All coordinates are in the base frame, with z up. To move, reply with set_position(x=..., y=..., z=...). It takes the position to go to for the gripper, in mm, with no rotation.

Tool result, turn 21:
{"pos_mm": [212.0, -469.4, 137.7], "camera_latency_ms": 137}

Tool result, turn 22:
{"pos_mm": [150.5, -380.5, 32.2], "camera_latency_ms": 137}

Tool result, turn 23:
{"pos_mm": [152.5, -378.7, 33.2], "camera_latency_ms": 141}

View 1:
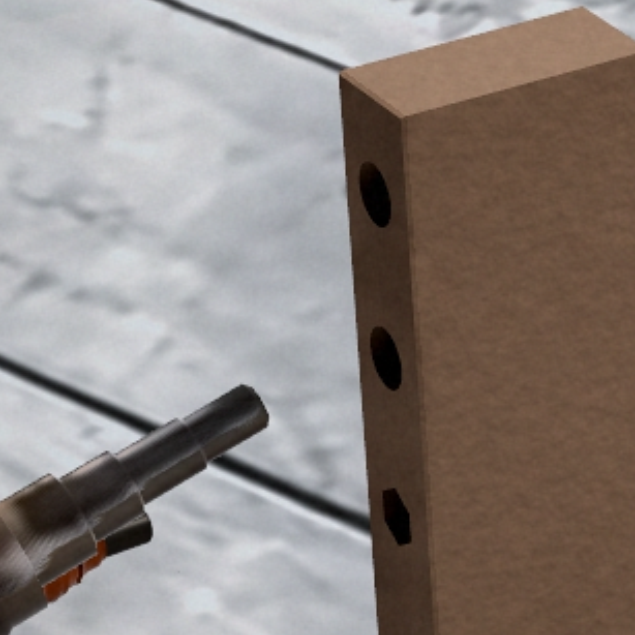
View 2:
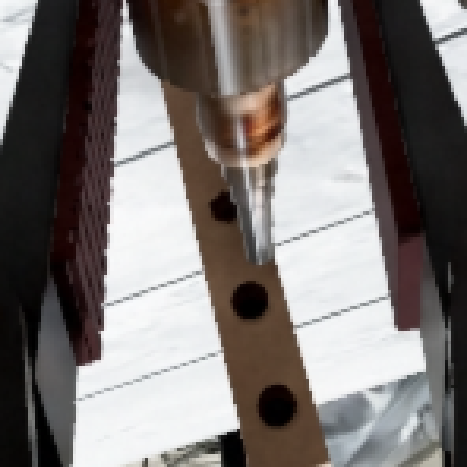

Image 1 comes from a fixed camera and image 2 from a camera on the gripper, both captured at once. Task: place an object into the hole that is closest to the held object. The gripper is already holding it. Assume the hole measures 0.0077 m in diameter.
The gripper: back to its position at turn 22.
set_position(x=150.5, y=-380.5, z=32.2)
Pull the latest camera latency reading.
141 ms
